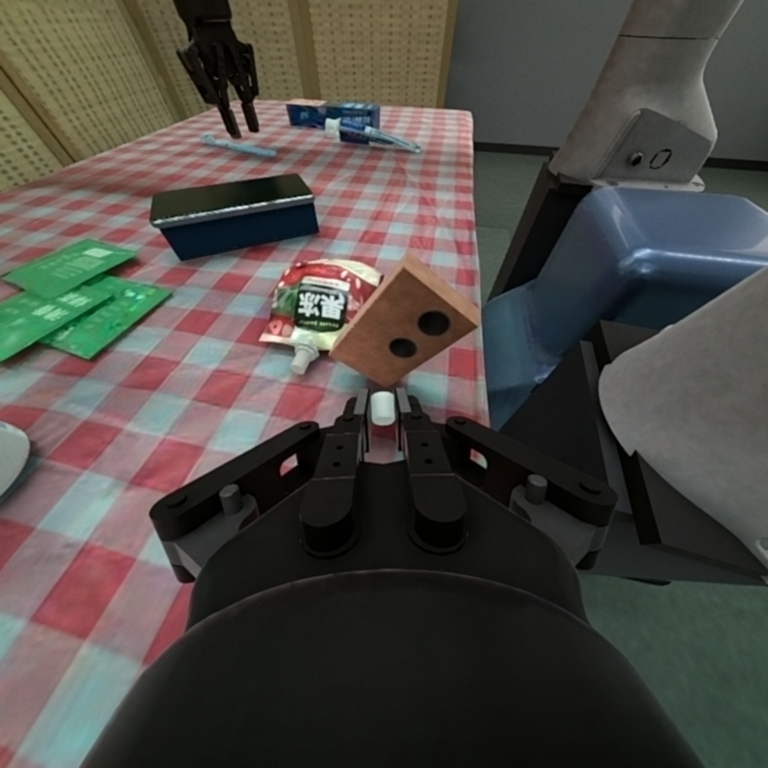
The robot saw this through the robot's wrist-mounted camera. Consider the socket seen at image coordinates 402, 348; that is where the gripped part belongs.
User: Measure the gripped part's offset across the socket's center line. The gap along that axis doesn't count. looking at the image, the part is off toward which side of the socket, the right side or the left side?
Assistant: the left side
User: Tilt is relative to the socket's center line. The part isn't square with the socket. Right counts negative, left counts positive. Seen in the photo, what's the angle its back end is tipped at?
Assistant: -13°
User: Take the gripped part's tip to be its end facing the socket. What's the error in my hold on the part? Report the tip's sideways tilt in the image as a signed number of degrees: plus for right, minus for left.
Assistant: -13°
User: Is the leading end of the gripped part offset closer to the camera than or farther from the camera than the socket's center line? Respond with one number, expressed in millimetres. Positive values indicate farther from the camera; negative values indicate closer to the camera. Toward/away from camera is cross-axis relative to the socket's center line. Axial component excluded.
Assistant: 24
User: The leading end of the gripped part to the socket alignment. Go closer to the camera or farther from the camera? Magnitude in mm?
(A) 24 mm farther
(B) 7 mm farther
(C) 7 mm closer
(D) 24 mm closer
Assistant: D
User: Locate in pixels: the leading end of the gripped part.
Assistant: (382, 397)
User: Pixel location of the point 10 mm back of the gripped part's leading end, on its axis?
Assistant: (383, 412)
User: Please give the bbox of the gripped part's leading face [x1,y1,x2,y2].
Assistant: [370, 391, 394, 402]
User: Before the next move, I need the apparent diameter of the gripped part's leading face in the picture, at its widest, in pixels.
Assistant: 24
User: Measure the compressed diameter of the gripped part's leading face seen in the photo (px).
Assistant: 11
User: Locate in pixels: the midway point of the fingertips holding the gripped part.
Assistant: (382, 407)
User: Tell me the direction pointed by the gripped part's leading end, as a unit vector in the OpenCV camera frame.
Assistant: [-0.02, -0.86, 0.52]
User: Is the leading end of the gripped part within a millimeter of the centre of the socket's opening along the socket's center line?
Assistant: No
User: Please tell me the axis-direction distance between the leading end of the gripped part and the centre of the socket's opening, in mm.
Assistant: 22
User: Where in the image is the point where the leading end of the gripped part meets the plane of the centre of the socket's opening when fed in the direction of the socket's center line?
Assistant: (389, 370)
